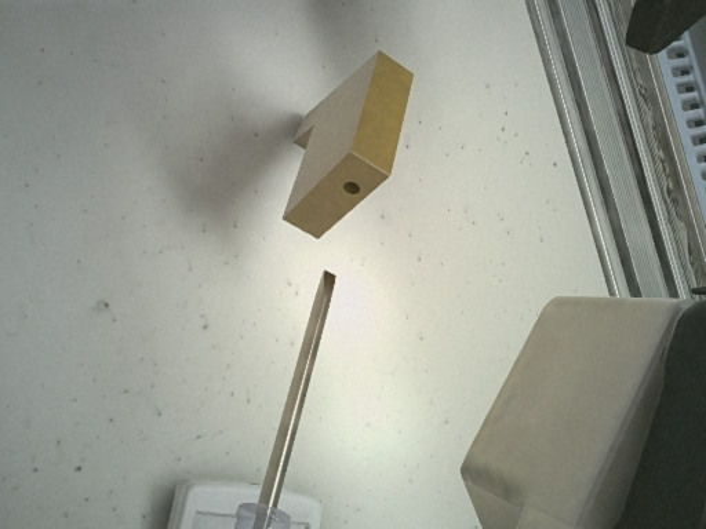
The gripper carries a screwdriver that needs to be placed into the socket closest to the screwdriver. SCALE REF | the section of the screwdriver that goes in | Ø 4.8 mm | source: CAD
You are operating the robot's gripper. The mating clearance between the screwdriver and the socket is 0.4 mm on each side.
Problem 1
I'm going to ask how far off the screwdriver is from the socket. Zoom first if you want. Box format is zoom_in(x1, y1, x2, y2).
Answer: zoom_in(230, 150, 470, 390)
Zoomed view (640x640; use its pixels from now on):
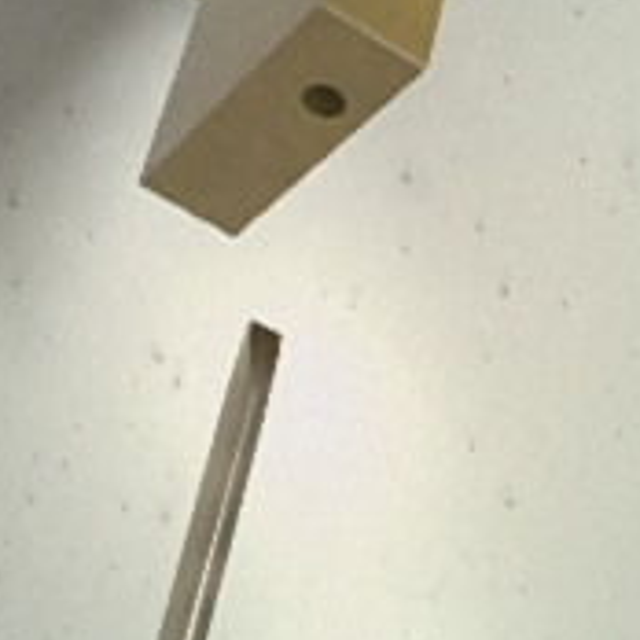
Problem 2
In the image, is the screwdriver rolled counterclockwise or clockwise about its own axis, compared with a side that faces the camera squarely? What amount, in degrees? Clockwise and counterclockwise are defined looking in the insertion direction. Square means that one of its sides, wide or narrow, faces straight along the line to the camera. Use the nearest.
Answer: Hard to tell from this view: somewhere between 39° clockwise and 6° clockwise. A closer look or another angle would help.
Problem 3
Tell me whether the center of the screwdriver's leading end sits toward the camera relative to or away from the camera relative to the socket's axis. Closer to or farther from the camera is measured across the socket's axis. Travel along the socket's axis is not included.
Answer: away
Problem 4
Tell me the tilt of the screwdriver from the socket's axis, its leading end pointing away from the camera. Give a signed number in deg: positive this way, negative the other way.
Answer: 0
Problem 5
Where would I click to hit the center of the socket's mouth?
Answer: x=323, y=101
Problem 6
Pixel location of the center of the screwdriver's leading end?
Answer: x=265, y=327
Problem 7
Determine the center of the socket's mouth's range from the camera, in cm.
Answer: 21.3 cm
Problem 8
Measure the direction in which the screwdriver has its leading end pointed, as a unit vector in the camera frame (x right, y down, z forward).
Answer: [0.20, -0.80, 0.57]
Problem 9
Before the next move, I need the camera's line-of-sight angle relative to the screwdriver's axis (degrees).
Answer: 56°
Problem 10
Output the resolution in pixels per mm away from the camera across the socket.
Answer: 5.6
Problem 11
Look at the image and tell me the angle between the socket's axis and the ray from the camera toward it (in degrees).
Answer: 48°
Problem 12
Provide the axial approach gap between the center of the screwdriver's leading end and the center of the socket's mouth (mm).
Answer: 29.9 mm
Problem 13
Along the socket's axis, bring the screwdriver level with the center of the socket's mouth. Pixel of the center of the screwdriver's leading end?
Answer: x=318, y=132
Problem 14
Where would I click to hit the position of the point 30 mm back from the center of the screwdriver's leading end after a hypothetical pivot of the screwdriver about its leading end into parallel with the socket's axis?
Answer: x=202, y=561
